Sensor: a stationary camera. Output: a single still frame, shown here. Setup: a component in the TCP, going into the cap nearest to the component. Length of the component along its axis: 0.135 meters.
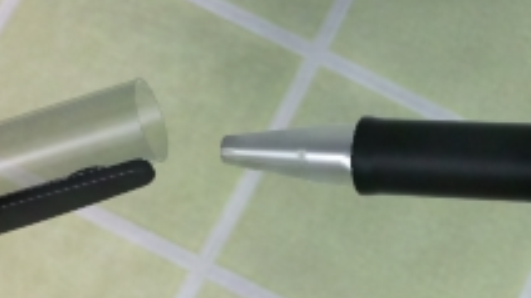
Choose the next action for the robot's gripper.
Tilt the component's back end 18° toward the top of the picture and 7° further from the camera, pivoting on its leading end. Shift the component 5.4 mm toward the top of the picture and 3.1 mm further from the camera. Then push it straight in.
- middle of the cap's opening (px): [151, 119]
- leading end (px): [224, 149]
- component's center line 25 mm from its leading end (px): [449, 159]
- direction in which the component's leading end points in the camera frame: [-0.97, -0.03, 0.23]
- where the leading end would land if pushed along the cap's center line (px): [158, 169]
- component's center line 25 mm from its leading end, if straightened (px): [444, 84]
